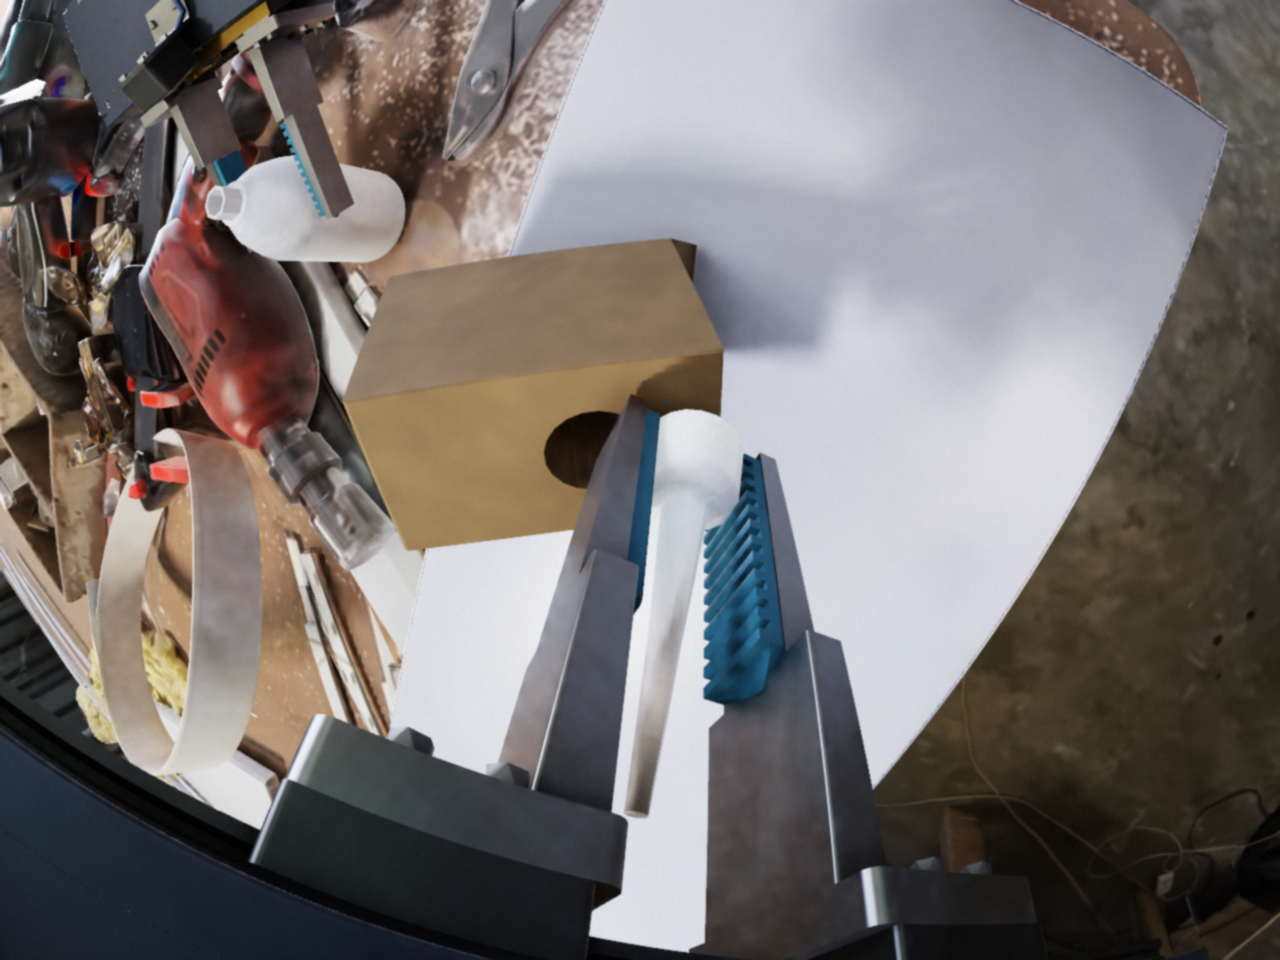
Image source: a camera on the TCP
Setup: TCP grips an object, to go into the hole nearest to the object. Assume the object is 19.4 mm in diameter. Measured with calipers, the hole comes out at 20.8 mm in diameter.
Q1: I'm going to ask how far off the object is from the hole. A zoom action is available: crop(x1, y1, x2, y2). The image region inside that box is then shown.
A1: crop(400, 230, 1010, 840)
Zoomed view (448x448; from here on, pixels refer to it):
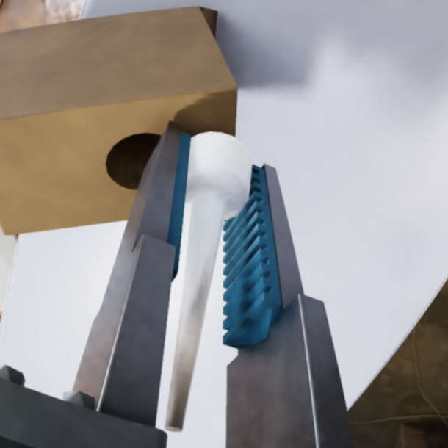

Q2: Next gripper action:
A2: Tilt the object's back end 17 degrees to the right, pivoting on its leading end. Shift the object 19 mm to the left and 2 mm further from the camera. Then slide it straight in.

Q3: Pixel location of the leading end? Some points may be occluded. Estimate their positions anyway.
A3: [215, 160]

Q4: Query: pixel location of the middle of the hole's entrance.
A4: [143, 163]

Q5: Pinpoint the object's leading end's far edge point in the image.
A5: [219, 186]

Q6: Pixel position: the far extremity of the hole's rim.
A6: [151, 189]

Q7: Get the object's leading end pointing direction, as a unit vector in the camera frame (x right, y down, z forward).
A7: [0.15, -0.70, 0.70]

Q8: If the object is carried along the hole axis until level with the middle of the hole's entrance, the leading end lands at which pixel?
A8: [210, 142]

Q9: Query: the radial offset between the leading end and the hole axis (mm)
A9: 19 mm
